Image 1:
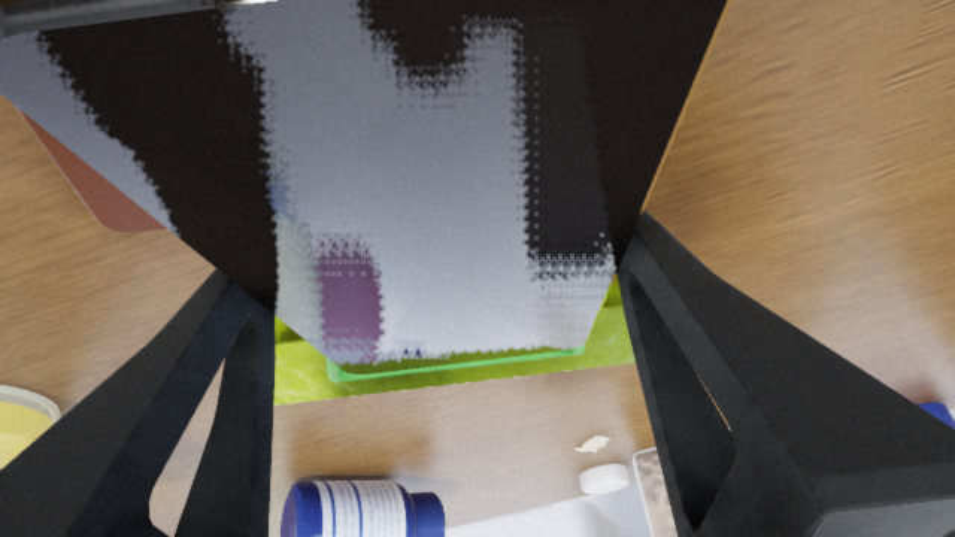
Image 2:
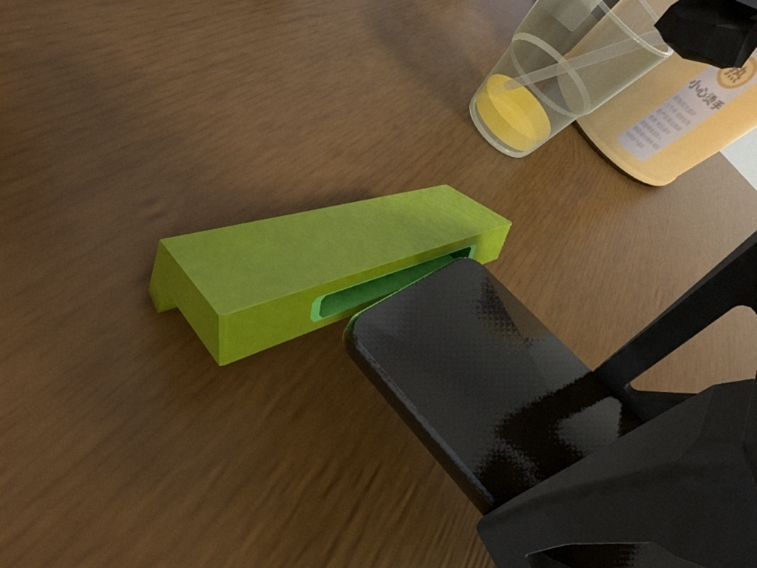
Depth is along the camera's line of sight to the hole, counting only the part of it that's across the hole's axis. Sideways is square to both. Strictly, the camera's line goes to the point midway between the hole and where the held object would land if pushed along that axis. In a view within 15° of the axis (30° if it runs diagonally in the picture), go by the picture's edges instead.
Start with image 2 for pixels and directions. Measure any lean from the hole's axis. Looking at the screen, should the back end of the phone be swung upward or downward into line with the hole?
upward
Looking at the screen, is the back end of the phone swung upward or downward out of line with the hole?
downward
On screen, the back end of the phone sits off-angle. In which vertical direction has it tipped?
Down
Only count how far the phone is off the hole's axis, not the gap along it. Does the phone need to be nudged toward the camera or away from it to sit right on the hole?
Away from it
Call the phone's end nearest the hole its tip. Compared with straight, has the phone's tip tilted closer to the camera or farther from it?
Closer to the camera.
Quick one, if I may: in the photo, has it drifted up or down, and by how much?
Down, 1.8 mm
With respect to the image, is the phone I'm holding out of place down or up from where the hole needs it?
down
